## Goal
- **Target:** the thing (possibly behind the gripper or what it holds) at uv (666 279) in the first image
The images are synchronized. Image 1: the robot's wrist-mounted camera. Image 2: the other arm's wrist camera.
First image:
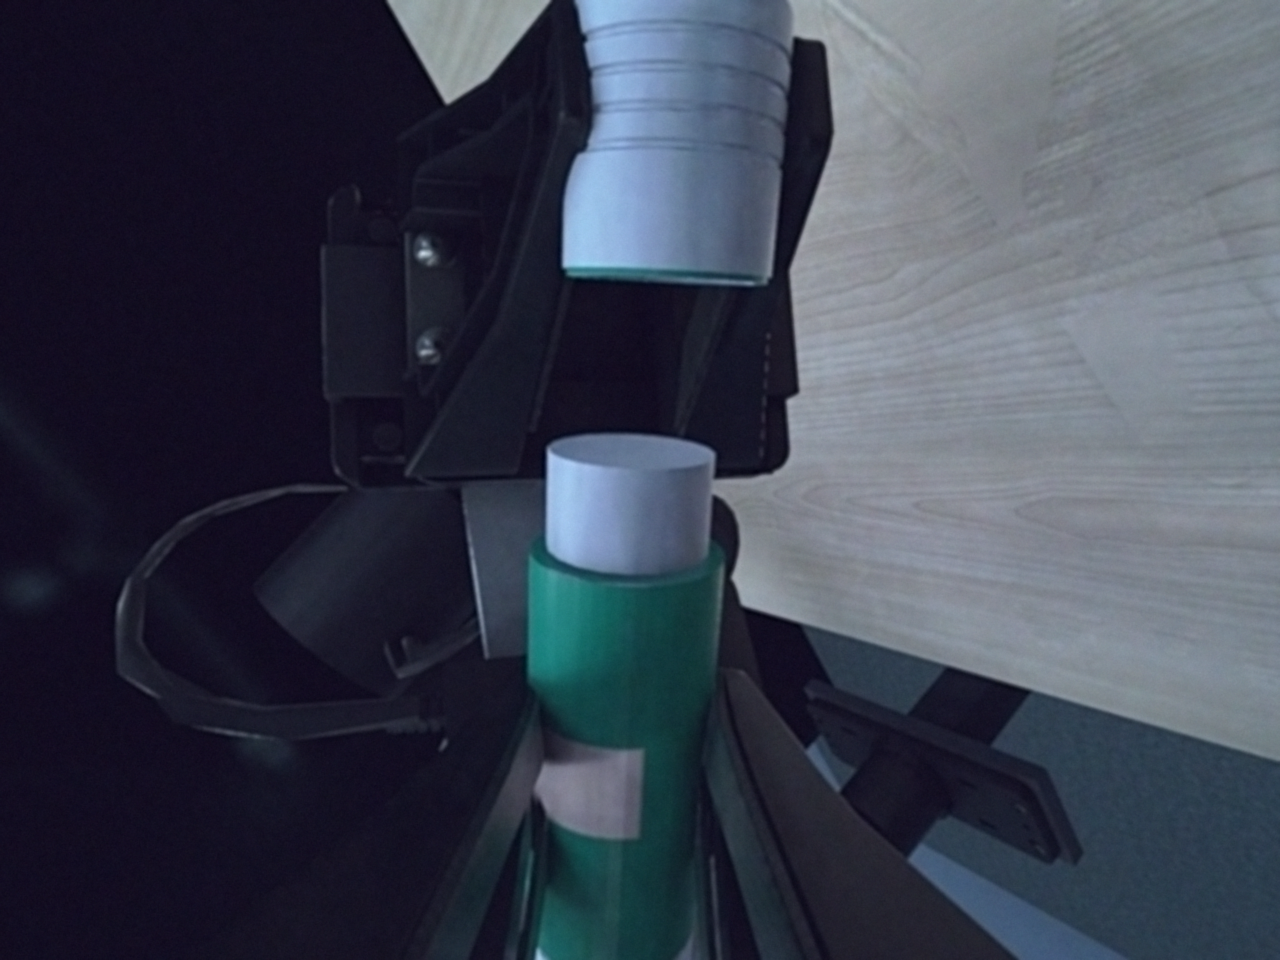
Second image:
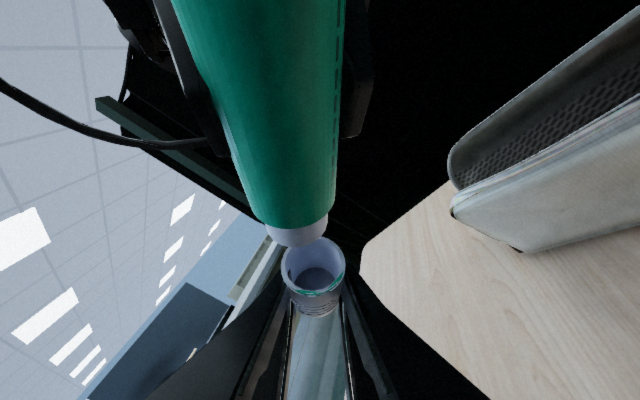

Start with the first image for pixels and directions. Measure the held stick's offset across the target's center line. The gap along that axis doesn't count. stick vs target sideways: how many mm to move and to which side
3.1 mm, right
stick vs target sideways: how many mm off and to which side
3.1 mm, left
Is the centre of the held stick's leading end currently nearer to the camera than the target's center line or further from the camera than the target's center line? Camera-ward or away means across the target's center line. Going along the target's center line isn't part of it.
Nearer
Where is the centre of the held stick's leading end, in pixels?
[632, 449]
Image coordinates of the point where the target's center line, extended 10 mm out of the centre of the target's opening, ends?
[661, 363]
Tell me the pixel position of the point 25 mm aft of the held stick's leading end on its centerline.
[623, 641]
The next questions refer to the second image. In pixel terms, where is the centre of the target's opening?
[313, 262]
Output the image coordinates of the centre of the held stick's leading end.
[297, 220]
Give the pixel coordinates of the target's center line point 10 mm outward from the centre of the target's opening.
[311, 248]
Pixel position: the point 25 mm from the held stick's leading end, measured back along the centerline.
[287, 158]
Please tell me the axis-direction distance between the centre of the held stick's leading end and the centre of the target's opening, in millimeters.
19.9
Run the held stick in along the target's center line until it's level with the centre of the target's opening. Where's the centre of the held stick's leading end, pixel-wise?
[301, 250]
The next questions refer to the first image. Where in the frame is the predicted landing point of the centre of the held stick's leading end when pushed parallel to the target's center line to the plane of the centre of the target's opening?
[639, 277]
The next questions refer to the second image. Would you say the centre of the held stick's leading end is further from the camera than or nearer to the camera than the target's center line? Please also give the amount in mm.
5.4 mm further
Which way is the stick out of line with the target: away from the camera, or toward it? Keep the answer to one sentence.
It is out of line away from the camera.
